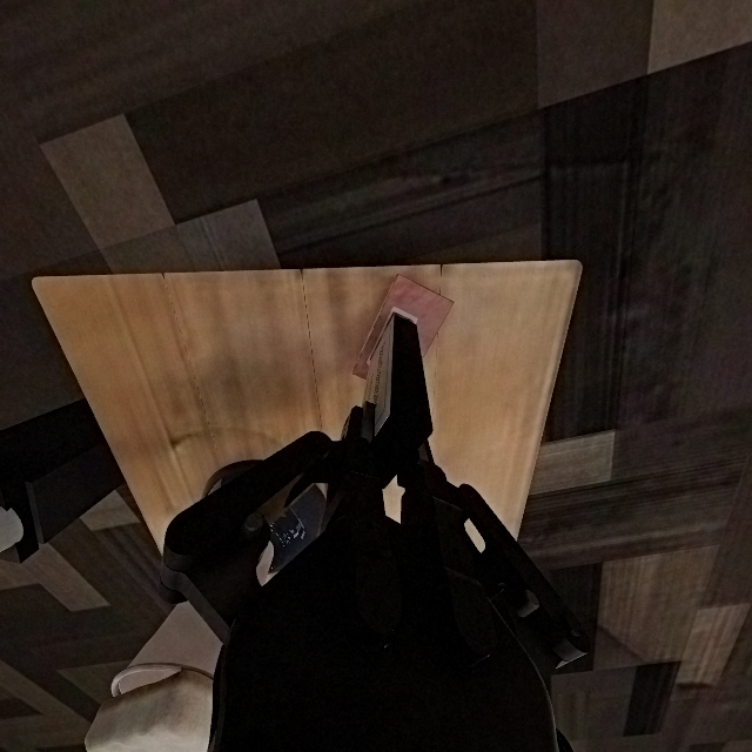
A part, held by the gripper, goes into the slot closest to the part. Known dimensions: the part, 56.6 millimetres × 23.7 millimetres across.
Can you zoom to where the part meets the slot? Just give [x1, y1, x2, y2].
[300, 260, 560, 520]
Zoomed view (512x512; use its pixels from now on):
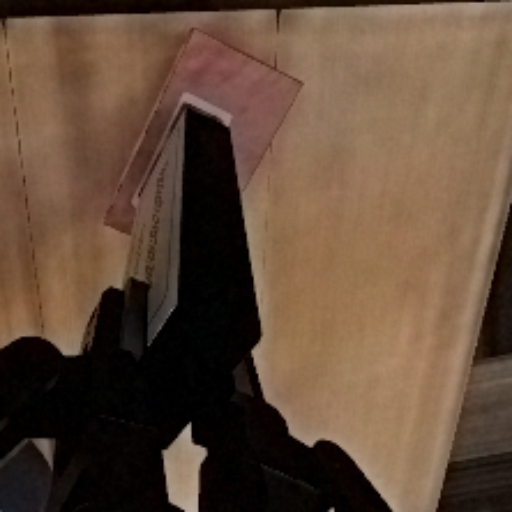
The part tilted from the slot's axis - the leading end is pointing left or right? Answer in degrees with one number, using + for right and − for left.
+4
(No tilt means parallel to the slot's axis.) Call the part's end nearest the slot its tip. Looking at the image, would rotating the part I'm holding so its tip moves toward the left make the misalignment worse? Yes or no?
No
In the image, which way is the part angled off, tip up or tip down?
Tip up
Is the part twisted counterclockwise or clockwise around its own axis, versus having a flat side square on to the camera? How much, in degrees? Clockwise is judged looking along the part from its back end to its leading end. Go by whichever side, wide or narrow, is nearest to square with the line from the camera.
Clockwise, 24°
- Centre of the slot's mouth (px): (180, 161)
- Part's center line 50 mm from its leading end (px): (179, 219)
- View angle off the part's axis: 26°
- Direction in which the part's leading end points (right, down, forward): [0.08, -0.55, 0.83]
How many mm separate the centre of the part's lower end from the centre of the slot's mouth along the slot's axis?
Can't tell exactly from nearly end-on: roughly 1 to 28 mm. A side view would help.
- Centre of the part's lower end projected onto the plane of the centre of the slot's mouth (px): (180, 158)
